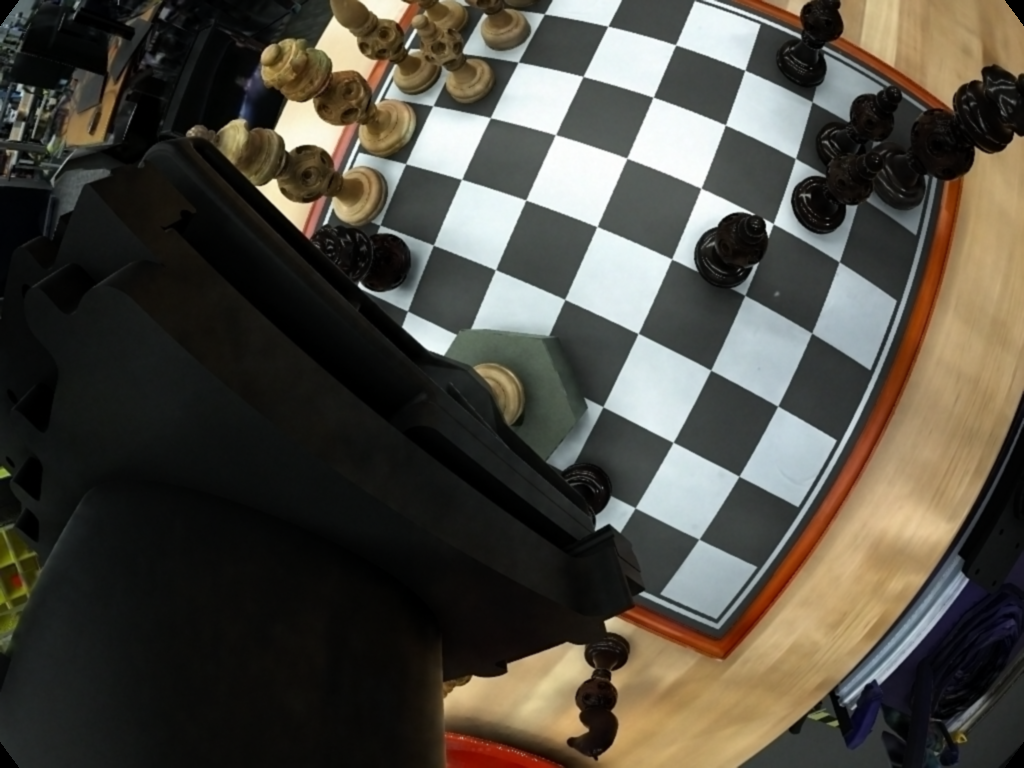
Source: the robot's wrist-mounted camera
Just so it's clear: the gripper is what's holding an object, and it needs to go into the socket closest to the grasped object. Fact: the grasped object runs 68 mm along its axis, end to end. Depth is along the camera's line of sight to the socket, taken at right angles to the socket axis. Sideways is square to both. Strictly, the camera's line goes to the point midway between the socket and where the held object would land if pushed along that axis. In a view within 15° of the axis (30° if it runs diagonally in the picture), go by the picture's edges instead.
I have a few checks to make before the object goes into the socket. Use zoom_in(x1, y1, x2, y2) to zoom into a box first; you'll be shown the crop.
zoom_in(410, 310, 590, 490)
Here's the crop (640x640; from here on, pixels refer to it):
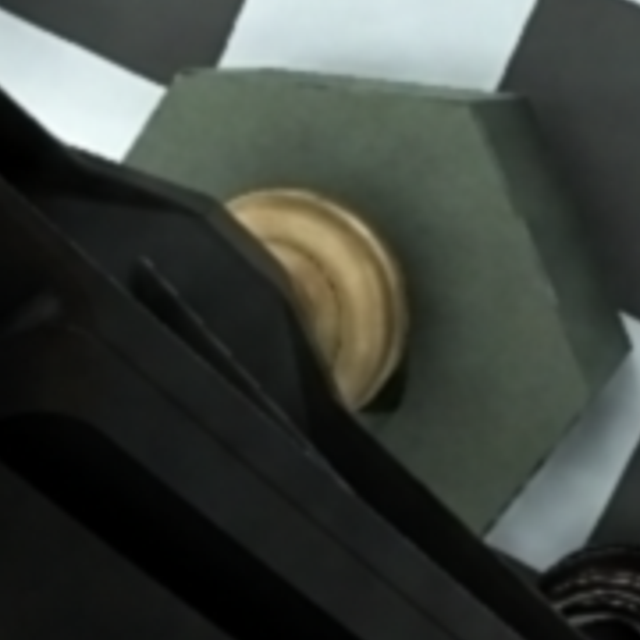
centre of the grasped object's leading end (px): (299, 304)
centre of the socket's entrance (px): (295, 348)
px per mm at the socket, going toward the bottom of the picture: 8.1
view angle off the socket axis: 23 degrees
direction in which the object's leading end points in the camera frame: [0.30, -0.12, 0.95]
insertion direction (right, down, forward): [0.30, -0.12, 0.95]
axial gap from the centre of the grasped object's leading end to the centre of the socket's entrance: 4.7 mm
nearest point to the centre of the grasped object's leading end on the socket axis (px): (282, 355)
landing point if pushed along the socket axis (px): (312, 298)

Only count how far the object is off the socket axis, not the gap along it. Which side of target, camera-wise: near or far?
Near.

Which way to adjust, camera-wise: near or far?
Far.
